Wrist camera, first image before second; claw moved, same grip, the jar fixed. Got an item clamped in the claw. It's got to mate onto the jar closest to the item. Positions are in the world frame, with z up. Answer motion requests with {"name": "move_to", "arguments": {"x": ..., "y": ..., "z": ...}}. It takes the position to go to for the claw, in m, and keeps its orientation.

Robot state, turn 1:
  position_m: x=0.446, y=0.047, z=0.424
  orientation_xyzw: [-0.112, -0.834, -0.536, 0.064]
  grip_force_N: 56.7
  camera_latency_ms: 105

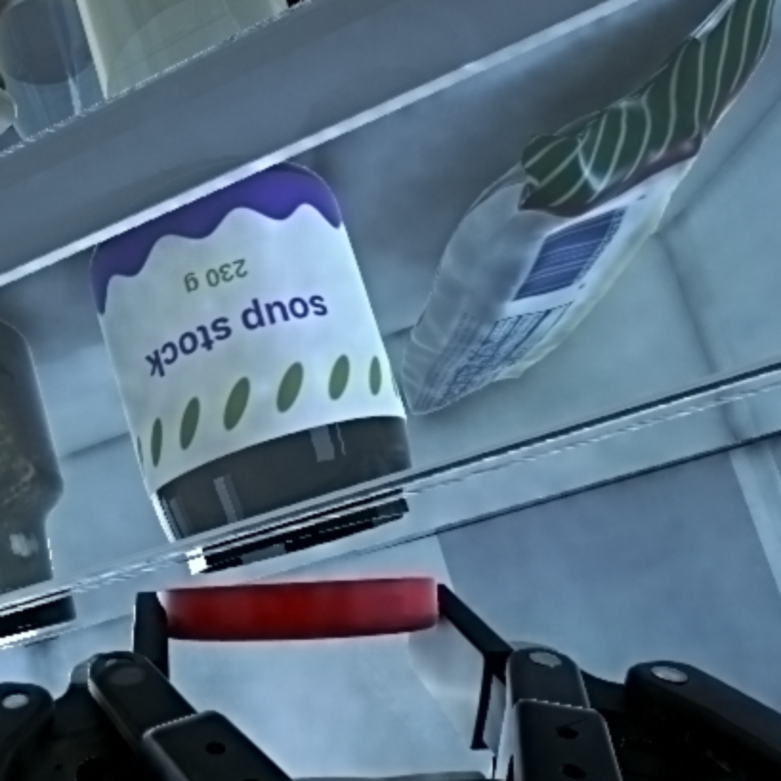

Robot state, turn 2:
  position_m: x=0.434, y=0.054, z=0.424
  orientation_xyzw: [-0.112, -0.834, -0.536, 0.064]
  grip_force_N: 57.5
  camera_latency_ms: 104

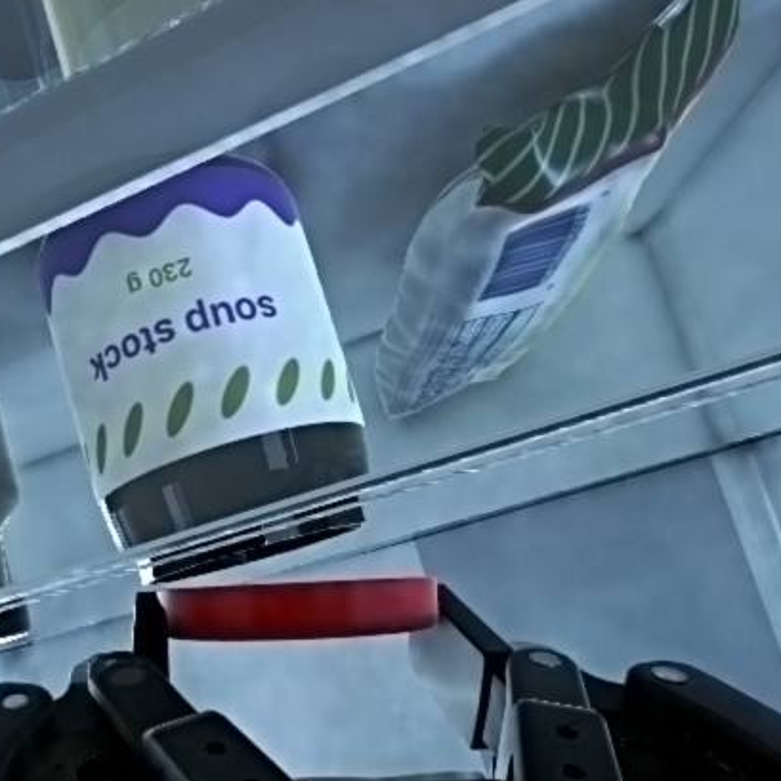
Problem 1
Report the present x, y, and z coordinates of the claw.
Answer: x=0.434, y=0.054, z=0.424

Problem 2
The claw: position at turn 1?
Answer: x=0.446, y=0.047, z=0.424
